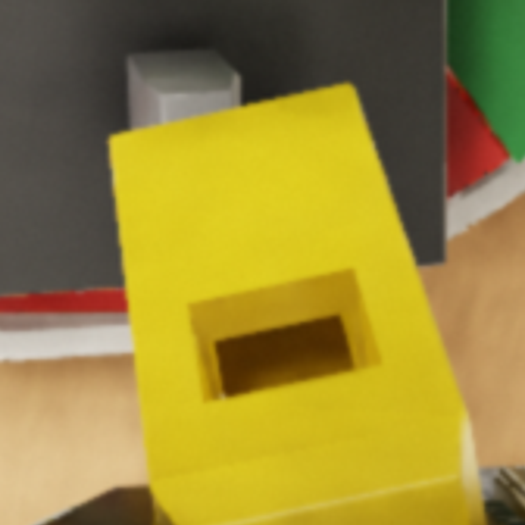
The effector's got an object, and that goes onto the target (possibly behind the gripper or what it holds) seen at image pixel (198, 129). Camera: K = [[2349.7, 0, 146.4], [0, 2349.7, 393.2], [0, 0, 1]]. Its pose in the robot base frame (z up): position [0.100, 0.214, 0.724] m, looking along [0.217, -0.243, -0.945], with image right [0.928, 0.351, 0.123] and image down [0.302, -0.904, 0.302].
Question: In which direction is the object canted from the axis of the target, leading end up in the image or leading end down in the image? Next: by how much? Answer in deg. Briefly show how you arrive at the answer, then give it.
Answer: Leading end at [252, 216]
30 mm back along its center line: [318, 505]
If it were straight, that would be at [362, 368]
The difference has a component of 141.1 px down in the image
At about 20.63 px/mm, that's 141.1 / 20.63 = 6.8 mm
Its back end leans asin(6.8 / 30) = 13° that way, so its leading end points up in the image
So: up, 13°
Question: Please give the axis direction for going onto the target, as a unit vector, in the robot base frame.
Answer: [0.00, 0.00, -1.00]
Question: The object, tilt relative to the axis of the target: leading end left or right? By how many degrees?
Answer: right, 3°
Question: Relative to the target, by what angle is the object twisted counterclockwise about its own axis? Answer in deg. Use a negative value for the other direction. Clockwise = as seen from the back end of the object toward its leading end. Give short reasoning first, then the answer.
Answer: Across its leading end, its midline runs from [133, 242] to [372, 190]
Matched to the target, that would run from [130, 221] to [373, 210]
So it's rolled about 11° counterclockwise
So: 11
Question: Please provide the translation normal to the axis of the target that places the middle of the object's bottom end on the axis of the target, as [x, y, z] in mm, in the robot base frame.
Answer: [0.0, 0.5, 0.0]
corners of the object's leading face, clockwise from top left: [107, 134], [352, 79], [390, 294], [158, 344]
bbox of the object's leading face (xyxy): [107, 79, 390, 344]
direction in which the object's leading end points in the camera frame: [-0.06, -0.51, 0.86]
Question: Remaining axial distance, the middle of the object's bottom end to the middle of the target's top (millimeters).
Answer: Hard to tell from nearly end-on: about 14 to 30 mm. A side view would settle it.
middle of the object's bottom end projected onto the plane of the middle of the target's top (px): [194, 135]
